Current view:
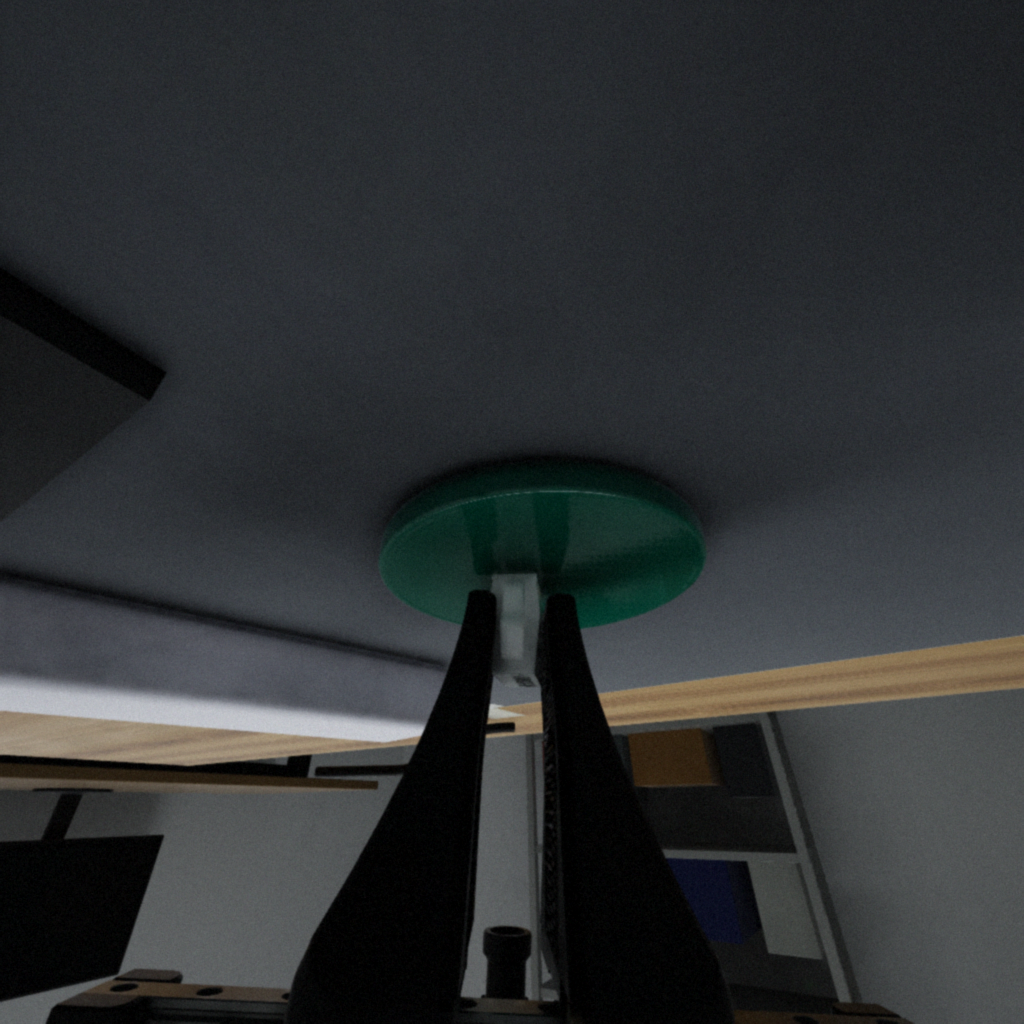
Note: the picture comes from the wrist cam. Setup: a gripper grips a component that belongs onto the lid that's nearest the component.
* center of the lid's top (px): (540, 581)
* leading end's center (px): (519, 587)
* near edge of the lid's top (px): (541, 488)
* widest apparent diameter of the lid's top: 329 px
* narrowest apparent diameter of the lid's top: 143 px
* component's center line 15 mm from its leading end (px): (520, 643)
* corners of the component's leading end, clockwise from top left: (492, 573), (536, 571), (543, 599), (505, 601)
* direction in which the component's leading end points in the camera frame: [-0.01, -0.88, 0.48]
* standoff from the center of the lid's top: 1.4 mm
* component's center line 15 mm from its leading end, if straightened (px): (520, 642)

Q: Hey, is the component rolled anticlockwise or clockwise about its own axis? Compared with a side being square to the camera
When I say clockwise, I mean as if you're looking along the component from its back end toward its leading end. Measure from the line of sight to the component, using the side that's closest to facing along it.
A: anticlockwise

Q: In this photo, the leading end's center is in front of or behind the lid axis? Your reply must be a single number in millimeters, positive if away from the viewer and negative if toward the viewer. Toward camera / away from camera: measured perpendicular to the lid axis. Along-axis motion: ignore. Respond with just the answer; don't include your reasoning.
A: 0.5

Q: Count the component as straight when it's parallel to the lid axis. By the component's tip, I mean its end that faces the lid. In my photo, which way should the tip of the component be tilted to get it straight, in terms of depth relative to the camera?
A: Away from the camera

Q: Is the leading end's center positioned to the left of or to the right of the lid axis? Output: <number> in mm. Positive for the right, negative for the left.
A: -5.8

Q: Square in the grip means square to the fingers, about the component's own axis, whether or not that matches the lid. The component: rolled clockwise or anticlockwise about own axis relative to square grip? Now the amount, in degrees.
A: 9 degrees anticlockwise
